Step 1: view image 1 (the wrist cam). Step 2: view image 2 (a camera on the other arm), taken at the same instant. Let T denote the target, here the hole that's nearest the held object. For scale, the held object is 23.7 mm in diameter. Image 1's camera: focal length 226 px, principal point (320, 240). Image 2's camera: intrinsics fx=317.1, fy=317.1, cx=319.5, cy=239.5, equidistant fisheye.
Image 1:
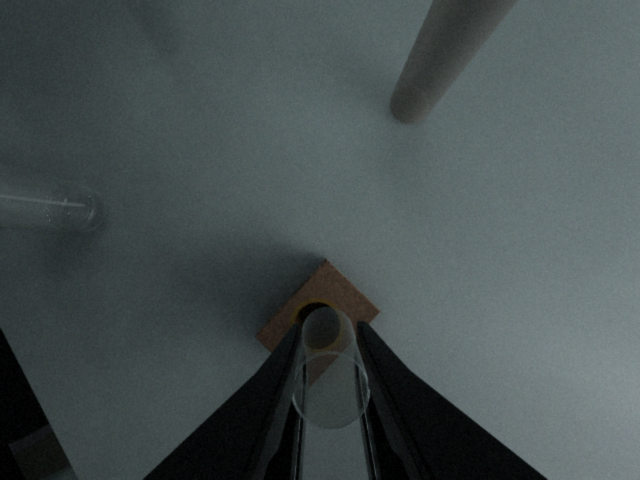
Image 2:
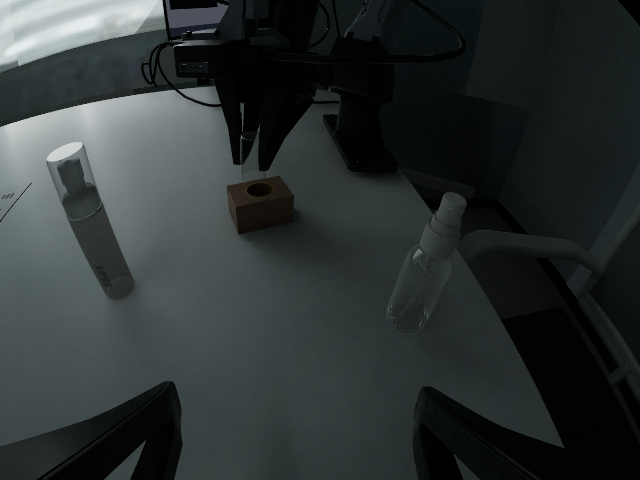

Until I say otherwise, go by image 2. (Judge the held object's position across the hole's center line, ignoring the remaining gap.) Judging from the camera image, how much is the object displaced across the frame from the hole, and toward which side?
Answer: 5.5 mm toward the left
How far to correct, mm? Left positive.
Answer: -5.5 mm
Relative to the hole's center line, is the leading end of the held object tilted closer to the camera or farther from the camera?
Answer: Closer
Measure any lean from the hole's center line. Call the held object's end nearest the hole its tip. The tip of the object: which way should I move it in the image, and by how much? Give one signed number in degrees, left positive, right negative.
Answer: -2°
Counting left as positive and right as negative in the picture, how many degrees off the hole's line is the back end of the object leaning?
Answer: -2°
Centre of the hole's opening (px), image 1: (317, 325)
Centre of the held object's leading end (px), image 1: (327, 331)
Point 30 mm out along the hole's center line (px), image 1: (315, 350)
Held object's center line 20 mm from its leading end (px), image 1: (328, 354)
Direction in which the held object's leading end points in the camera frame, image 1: [0.02, -0.02, 1.00]
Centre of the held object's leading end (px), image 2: (253, 176)
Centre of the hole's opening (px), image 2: (259, 189)
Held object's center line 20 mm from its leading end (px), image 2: (253, 156)
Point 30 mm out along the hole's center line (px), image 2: (258, 161)
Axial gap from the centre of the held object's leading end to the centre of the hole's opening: 14.5 mm
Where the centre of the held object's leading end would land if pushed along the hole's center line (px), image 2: (254, 189)
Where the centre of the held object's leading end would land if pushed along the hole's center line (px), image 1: (327, 322)
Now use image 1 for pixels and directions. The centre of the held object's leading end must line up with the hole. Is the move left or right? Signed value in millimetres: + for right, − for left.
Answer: -5.2
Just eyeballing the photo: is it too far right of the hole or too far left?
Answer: It's too far right.
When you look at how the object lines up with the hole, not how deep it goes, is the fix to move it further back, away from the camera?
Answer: Yes
